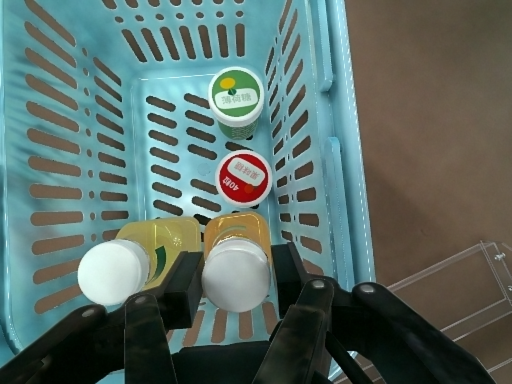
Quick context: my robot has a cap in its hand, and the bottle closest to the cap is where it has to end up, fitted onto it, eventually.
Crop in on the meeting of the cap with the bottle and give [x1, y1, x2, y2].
[160, 210, 280, 330]
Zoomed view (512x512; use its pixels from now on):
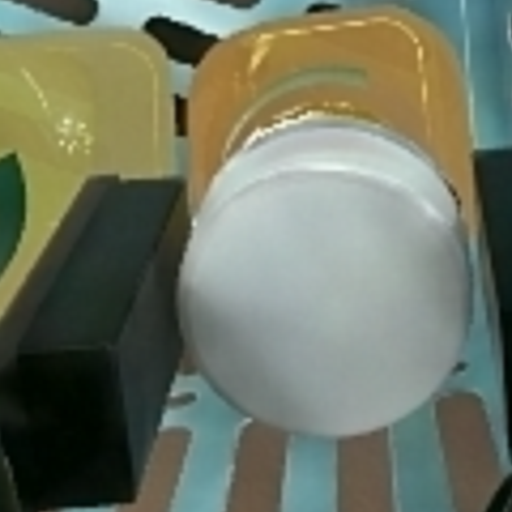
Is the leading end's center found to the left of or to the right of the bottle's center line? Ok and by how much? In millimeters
right, 1.4 mm
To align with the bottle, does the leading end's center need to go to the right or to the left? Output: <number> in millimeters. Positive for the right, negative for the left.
-1.4
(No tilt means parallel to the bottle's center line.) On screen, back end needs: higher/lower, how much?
Higher, 14°
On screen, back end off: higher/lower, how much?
Lower, 14°
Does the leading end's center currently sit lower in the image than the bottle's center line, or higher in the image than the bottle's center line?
lower
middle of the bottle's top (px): (323, 223)
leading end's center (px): (331, 247)
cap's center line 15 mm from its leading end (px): (326, 300)
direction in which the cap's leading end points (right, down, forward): [-0.02, -0.17, 0.98]
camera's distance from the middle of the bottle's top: 17.4 cm
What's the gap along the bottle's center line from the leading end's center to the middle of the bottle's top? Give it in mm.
Hard to tell when looking along the axis: probably 0 to 10 mm. A look from the side would settle it.
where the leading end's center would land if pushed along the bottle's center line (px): (332, 236)
